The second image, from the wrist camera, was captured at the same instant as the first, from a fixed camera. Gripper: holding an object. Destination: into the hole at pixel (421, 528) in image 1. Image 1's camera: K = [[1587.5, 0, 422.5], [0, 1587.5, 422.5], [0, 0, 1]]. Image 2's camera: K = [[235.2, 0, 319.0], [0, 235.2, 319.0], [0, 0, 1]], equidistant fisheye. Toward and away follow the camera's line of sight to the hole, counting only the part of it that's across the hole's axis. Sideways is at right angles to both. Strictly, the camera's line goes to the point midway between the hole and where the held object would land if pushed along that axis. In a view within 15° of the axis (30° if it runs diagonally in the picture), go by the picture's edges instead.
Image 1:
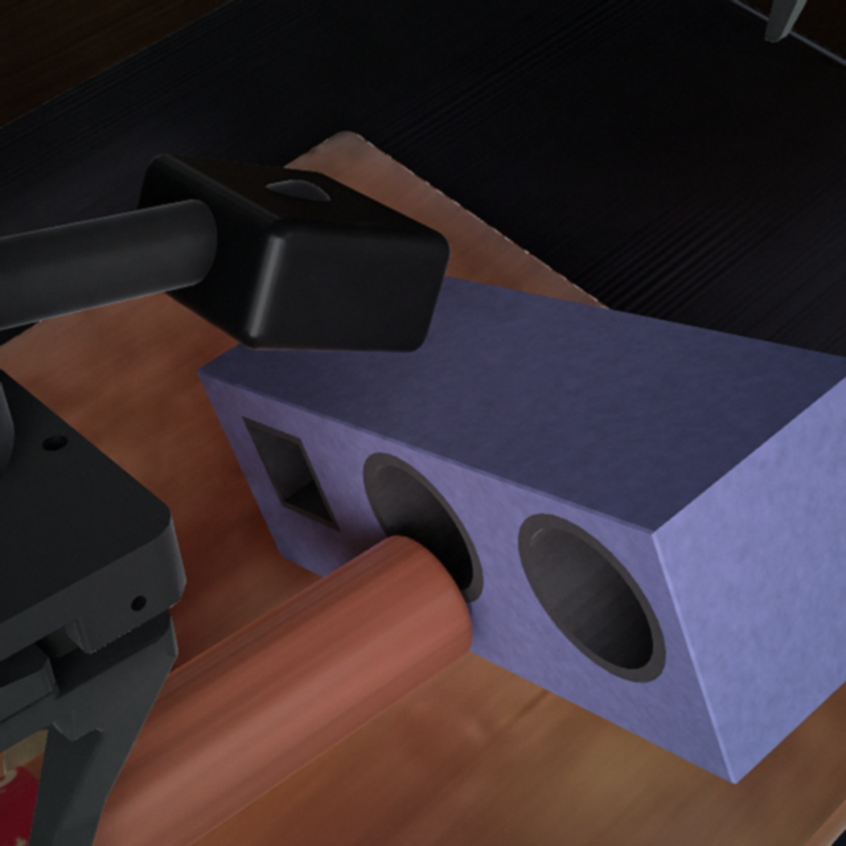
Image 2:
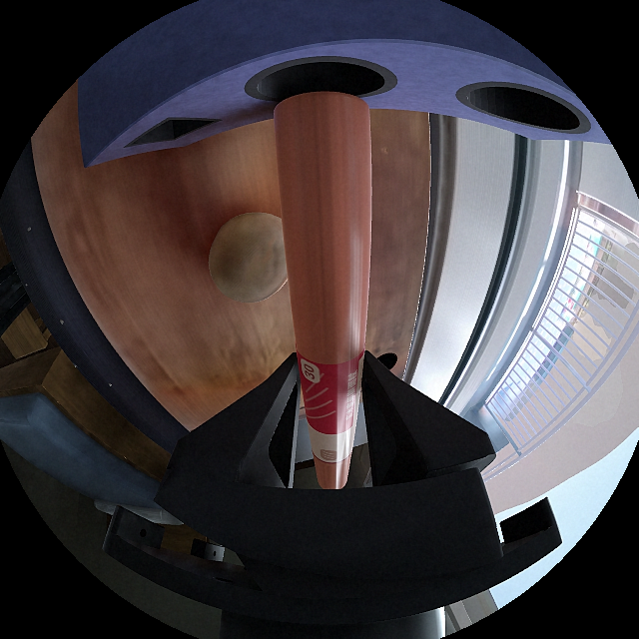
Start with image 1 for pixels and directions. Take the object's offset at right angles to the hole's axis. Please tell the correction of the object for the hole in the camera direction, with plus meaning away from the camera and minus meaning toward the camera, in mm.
-14.5 mm
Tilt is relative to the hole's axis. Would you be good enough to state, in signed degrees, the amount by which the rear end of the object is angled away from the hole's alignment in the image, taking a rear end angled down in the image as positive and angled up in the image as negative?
-4°
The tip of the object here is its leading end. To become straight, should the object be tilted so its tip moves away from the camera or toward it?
It should be tilted so its tip moves toward the camera.
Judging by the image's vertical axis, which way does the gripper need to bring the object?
Up
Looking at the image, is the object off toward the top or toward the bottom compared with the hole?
It's off toward the bottom of the image.
